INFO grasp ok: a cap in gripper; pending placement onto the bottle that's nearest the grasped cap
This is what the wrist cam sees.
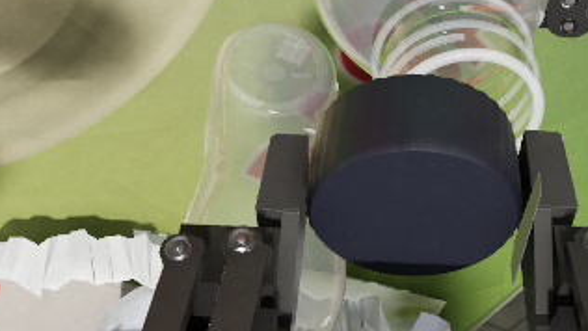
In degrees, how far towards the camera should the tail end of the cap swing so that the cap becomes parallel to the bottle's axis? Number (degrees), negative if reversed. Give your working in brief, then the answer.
If it were straight, the cap would be seen about 42° from end-on
It's seen about 48° from end-on
Its tail end leans 48 - 42 = 6° further from the camera, so its leading end points nearer to the camera
=> 6
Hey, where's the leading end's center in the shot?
(413, 148)
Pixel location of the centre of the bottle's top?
(465, 119)
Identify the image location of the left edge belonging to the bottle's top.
(385, 133)
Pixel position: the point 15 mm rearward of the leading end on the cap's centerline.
(413, 207)
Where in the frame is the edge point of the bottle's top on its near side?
(455, 54)
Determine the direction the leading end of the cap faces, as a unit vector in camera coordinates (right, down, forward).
[0.02, -0.76, 0.65]
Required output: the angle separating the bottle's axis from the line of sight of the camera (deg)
41°
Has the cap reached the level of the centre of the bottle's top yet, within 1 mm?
no
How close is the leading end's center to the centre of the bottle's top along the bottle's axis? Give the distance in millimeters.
7.5 mm
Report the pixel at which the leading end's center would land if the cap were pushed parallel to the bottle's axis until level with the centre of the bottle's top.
(410, 124)
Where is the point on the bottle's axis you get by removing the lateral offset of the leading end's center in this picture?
(470, 143)
